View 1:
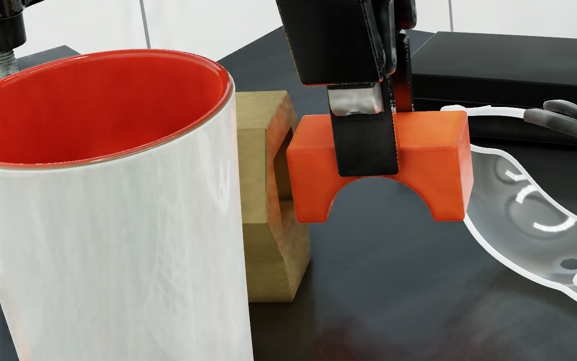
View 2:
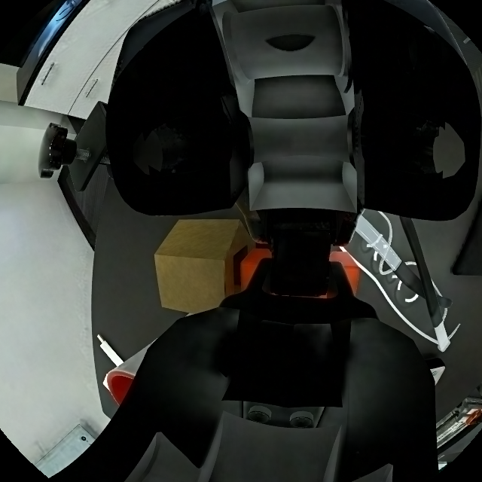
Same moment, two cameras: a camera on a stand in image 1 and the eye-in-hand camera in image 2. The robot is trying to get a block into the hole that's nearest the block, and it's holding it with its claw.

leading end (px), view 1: x=299, y=168
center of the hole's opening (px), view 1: x=287, y=180
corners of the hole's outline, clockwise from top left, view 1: x=291, y=125, x=302, y=199, x=284, y=237, x=272, y=160
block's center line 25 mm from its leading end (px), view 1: x=366, y=167
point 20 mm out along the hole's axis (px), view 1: x=341, y=179
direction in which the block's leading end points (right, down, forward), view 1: [-0.97, 0.02, 0.25]
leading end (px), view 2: x=247, y=277
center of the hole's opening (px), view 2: x=241, y=273
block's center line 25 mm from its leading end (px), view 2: x=289, y=280
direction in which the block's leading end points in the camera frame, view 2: [-0.96, -0.03, 0.28]
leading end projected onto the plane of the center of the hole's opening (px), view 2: x=239, y=277
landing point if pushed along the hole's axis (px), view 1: x=285, y=169
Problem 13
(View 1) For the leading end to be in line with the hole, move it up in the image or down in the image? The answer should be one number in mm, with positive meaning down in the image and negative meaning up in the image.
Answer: 4.2
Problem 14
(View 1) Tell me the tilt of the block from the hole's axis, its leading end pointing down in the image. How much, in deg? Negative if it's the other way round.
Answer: 0
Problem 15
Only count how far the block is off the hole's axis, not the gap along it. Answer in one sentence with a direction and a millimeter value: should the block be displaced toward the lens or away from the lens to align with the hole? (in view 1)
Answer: It should be displaced 3.0 mm away from the lens.
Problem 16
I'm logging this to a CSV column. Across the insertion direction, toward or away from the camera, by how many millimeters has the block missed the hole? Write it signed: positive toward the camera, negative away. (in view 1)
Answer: 3.0
